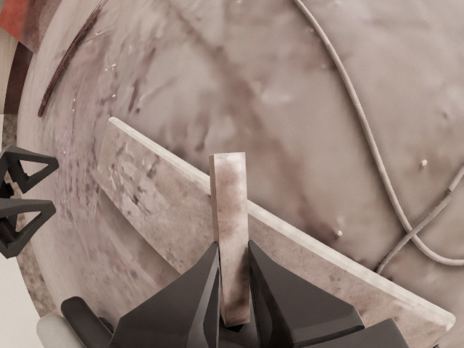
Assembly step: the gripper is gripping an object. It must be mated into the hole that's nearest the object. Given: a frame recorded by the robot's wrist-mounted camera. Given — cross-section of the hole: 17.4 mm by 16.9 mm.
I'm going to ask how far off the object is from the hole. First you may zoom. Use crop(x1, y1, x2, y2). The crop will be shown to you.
crop(180, 248, 280, 348)
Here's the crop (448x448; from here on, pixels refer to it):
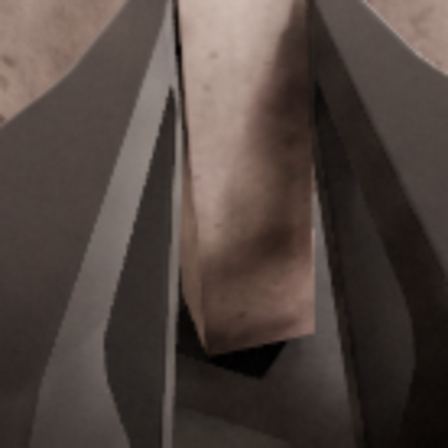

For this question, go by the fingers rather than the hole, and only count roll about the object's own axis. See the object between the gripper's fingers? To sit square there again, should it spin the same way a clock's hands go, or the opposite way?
It should spin the same way as a clock's hands, by 15°.

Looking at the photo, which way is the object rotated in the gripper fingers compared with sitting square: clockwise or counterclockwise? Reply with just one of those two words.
counterclockwise

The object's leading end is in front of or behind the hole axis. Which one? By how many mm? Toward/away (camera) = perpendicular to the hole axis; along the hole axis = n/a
1.0 mm behind

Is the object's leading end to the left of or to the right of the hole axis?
right

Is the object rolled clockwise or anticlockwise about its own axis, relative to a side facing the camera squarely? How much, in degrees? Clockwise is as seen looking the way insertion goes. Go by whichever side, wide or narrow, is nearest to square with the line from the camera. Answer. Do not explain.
14° anticlockwise
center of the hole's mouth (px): (232, 327)
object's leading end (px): (246, 314)
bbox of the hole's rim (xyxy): [152, 281, 308, 380]
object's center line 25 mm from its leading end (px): (239, 187)
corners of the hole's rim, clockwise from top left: (207, 281), (308, 309), (261, 380), (152, 343)
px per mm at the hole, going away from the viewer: 4.4
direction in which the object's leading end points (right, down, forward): [0.05, 1.00, 0.06]
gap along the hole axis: 1.9 mm
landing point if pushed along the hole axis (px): (246, 323)
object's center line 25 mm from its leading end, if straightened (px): (243, 188)
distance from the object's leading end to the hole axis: 2.4 mm
